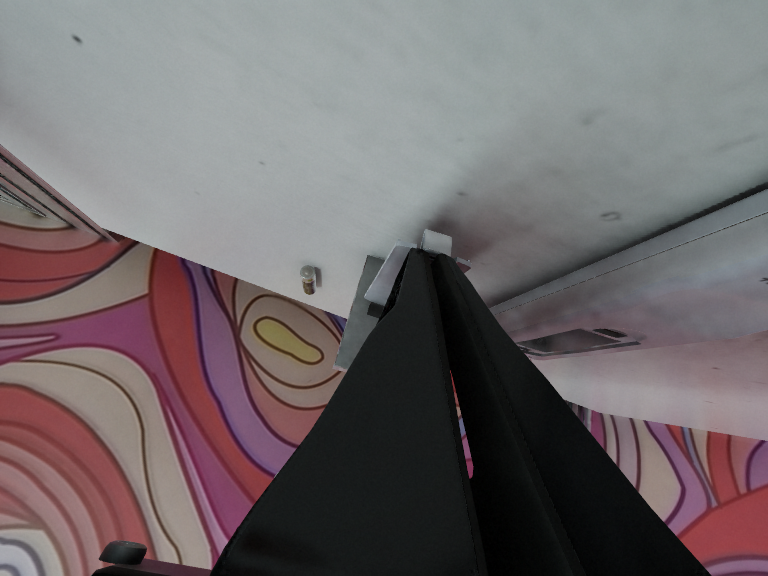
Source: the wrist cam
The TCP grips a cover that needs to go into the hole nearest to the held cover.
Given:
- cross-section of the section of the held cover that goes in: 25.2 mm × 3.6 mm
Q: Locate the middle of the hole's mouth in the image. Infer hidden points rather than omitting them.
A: (395, 315)

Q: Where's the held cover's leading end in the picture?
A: (387, 304)

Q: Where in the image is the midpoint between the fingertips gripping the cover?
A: (421, 267)

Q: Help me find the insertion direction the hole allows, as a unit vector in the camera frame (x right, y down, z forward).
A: [-0.18, 0.29, 0.94]

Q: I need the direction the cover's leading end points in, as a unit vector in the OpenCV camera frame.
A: [-0.23, 0.31, 0.92]

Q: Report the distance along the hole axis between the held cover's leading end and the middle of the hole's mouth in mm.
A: 6.4 mm

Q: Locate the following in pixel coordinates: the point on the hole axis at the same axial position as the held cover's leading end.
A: (398, 313)

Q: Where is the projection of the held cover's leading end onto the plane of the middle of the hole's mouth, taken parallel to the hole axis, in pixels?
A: (385, 307)

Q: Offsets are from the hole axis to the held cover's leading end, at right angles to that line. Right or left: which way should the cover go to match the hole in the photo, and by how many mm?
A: Right, 5.6 mm

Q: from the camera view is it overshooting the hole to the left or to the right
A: to the left

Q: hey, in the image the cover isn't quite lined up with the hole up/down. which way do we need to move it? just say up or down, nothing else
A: down

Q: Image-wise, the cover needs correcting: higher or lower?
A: Lower

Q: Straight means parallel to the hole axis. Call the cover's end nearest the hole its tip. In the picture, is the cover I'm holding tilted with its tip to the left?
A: Yes

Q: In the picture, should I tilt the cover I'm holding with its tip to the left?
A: No

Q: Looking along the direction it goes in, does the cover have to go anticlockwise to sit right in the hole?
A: No

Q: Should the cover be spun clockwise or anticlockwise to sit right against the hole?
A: clockwise
